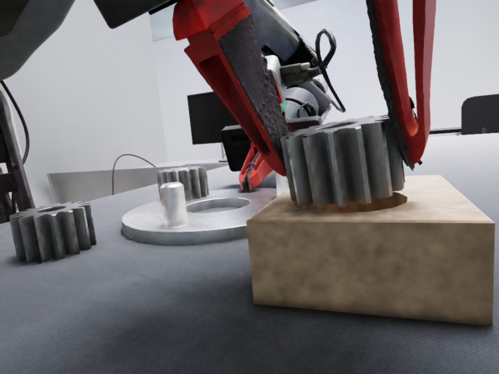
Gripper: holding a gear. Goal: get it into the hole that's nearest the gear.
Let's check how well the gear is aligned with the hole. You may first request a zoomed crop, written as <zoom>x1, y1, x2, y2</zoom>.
<zoom>240, 60, 470, 290</zoom>
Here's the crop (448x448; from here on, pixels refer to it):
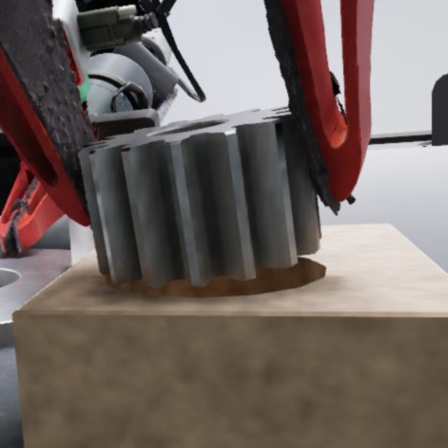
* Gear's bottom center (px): [206, 254]
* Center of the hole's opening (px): [208, 270]
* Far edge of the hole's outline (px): [207, 251]
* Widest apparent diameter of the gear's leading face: 224 px
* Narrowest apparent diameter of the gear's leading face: 57 px
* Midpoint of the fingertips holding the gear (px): [201, 217]
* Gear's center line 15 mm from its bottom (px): [195, 180]
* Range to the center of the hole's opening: 14.3 cm
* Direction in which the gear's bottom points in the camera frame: [0.20, 0.96, 0.21]
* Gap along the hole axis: 3.9 mm
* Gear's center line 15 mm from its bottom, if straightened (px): [202, 178]
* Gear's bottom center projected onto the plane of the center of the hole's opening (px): [207, 273]
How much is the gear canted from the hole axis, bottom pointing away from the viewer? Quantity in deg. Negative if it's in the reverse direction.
4.6
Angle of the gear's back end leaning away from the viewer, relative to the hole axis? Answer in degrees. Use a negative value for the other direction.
-4.6
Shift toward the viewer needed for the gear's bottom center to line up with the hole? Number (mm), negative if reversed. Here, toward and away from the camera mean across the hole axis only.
-2.3
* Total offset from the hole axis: 2.3 mm
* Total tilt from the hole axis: 7.0 degrees
